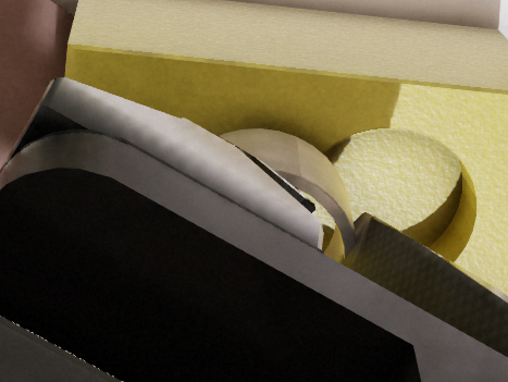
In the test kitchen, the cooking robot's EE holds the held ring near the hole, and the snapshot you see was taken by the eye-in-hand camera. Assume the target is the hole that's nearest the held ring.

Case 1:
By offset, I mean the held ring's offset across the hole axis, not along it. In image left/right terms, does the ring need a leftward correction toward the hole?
No
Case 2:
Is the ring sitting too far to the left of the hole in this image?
Yes
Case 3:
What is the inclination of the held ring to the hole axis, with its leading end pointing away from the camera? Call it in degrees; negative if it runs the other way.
+2
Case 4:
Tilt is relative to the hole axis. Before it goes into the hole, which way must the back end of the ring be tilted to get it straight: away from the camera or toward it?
The back end must be tilted 2° away from the camera.
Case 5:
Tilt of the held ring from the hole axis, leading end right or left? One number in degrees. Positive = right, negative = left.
+4
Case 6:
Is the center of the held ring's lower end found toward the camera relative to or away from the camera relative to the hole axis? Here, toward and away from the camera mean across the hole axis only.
toward
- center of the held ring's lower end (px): (256, 214)
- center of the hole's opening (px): (383, 213)
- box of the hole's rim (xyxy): [290, 127, 476, 295]
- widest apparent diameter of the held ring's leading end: 185 px
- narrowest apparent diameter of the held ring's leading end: 166 px
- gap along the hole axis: 2.9 mm
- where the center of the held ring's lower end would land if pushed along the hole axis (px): (254, 204)
